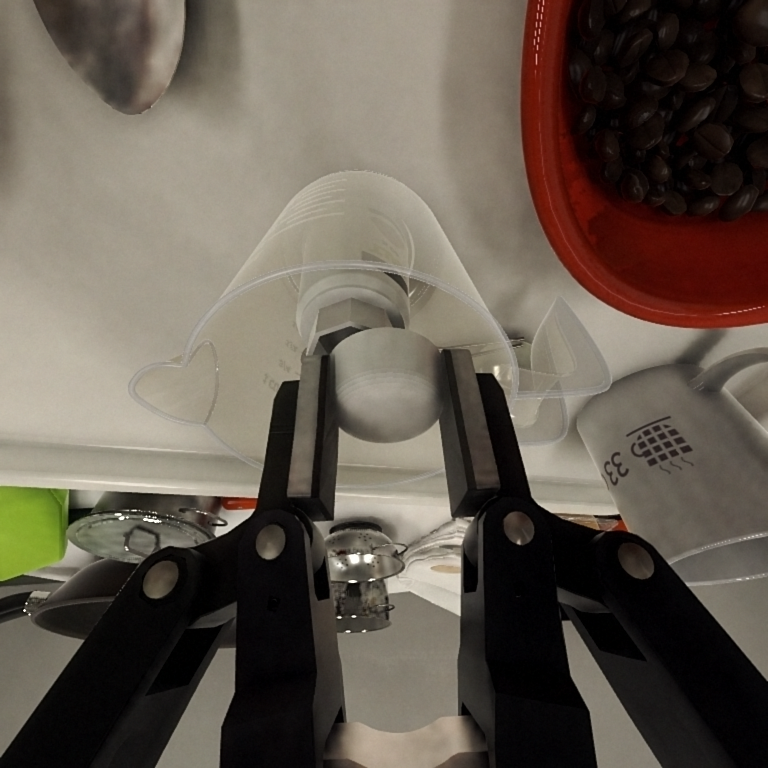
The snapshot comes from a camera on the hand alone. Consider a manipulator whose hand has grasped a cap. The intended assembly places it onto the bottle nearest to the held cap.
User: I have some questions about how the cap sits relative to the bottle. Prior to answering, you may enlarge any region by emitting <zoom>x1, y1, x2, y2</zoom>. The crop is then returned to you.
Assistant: <zoom>250, 290, 520, 560</zoom>
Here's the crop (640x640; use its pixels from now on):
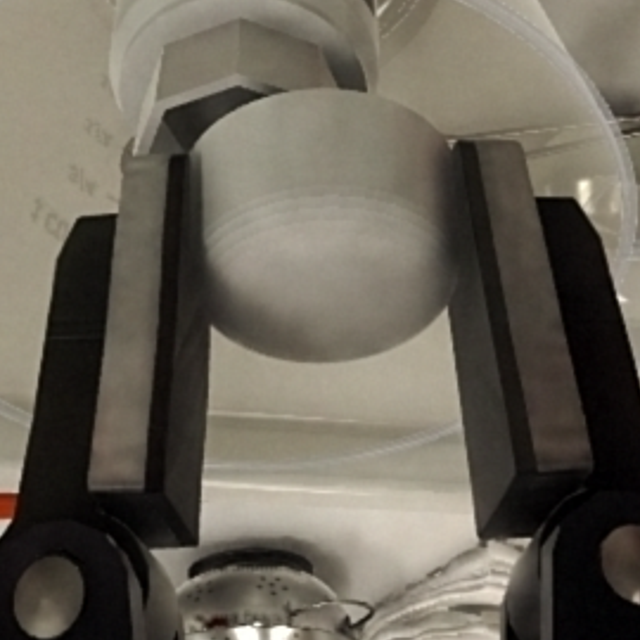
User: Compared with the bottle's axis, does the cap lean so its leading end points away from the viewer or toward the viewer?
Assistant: toward
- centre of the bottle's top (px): (241, 164)
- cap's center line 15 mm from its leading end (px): (325, 299)
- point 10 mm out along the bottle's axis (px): (238, 224)
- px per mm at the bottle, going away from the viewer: 6.2
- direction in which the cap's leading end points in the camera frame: [-0.04, -0.77, 0.64]
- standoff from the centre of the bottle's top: 5 mm
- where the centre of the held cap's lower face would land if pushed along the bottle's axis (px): (318, 164)
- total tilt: 3.9 degrees
